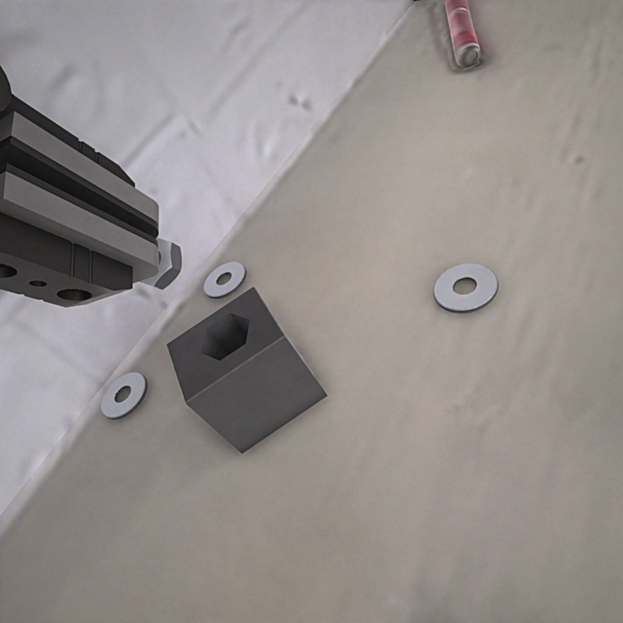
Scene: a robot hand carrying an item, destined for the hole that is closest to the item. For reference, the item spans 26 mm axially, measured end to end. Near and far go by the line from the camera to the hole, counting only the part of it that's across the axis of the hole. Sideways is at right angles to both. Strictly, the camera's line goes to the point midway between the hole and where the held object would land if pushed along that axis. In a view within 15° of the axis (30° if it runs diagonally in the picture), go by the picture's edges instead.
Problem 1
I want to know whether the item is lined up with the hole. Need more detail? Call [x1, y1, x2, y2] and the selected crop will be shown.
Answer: [90, 210, 280, 400]
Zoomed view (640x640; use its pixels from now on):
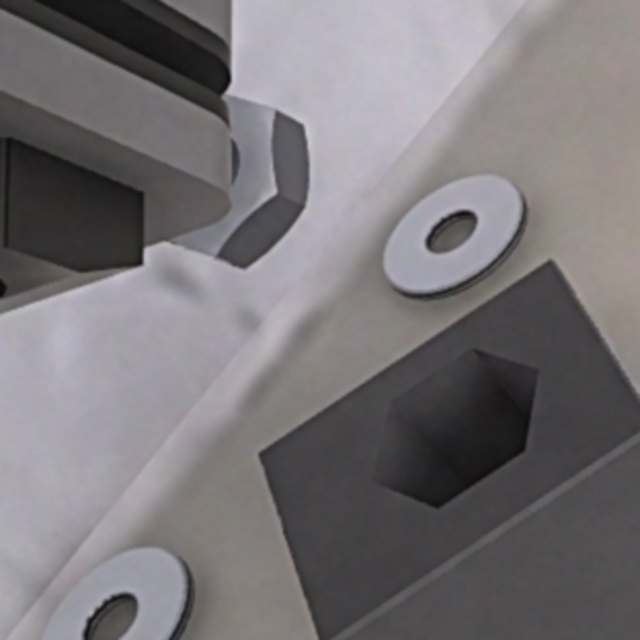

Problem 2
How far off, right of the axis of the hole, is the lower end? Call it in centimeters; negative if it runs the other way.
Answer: -0.03

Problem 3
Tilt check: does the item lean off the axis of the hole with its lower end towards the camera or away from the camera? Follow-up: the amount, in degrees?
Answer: away, 15°

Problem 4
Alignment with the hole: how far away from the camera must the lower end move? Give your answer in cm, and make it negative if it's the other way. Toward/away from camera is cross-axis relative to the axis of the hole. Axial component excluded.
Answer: -0.20

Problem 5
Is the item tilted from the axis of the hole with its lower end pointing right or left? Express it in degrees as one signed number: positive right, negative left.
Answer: +18

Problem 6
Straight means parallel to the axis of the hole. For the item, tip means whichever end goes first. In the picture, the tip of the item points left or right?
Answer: right
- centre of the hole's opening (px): [455, 425]
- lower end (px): [249, 189]
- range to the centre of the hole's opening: 14.7 cm
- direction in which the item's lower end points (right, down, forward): [0.45, 0.25, 0.86]
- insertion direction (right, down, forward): [0.38, 0.62, 0.68]
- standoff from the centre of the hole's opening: 2.87 cm
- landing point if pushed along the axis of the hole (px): [443, 416]
